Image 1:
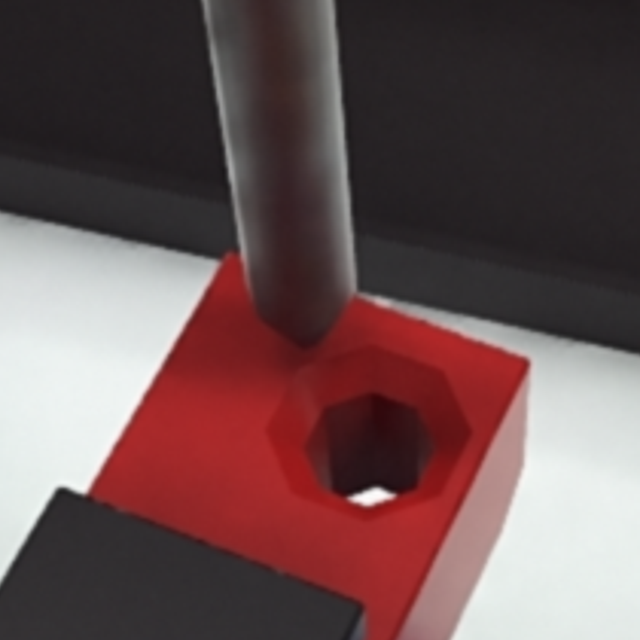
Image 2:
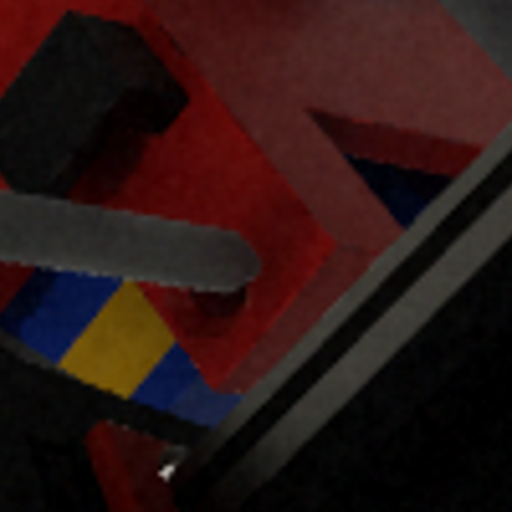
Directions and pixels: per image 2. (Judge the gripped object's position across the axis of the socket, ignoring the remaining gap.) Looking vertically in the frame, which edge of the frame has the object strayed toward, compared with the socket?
The top edge
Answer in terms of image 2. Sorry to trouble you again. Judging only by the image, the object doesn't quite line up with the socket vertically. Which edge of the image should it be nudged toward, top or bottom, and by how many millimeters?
Bottom, 2.0 mm
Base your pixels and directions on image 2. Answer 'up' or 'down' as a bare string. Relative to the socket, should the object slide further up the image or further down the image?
down
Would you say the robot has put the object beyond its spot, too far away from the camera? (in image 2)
No
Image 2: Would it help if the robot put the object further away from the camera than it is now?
Yes
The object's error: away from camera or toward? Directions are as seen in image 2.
Toward the camera.
